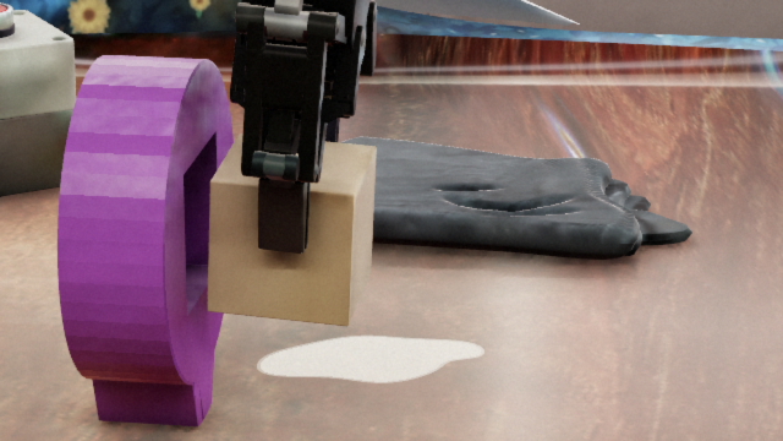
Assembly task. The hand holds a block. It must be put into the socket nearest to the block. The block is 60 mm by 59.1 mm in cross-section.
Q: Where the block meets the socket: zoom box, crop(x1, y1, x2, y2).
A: crop(170, 0, 510, 340)
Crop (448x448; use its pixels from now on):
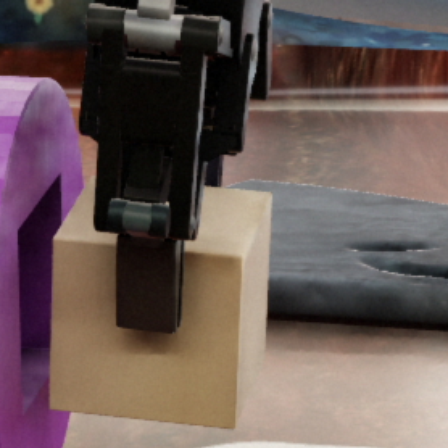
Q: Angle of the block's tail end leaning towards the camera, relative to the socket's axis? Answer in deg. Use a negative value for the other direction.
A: -1
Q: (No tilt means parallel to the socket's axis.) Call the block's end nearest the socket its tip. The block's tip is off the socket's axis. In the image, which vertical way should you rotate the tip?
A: Down
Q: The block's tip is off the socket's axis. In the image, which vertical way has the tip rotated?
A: Up
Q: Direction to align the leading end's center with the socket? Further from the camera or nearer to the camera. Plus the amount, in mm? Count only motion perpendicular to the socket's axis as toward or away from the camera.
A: Hard to tell from this view: somewhere between 2.0 mm nearer and 8.0 mm further. A closer look or another angle would help.
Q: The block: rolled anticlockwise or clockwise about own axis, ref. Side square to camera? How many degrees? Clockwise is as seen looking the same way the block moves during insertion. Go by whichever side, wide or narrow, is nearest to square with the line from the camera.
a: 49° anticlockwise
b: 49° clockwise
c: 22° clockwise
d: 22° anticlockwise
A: d
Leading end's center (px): (69, 290)
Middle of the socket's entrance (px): (41, 292)
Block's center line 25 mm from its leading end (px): (145, 298)
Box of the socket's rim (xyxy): [17, 171, 64, 417]
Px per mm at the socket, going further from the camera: 0.7
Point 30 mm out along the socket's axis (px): (132, 297)
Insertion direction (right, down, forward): [-0.99, -0.05, 0.15]
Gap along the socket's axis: 9.0 mm
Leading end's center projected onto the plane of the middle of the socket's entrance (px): (42, 289)
